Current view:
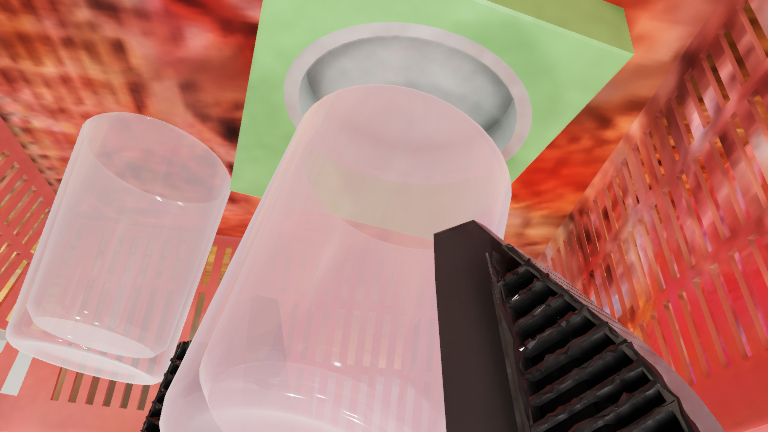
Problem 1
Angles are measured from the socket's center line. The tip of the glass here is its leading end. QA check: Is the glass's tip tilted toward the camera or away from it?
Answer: The tip is tilted 16° away from the camera.
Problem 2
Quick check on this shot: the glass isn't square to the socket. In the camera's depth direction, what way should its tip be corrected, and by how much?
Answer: Toward the camera, 16°
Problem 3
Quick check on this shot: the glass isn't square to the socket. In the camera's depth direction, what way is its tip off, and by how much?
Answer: Away from the camera, 16°
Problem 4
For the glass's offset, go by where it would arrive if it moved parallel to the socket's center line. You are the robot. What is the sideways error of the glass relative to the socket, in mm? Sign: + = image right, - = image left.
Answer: -0.7 mm
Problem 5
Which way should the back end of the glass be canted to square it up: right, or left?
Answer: It should be canted right.
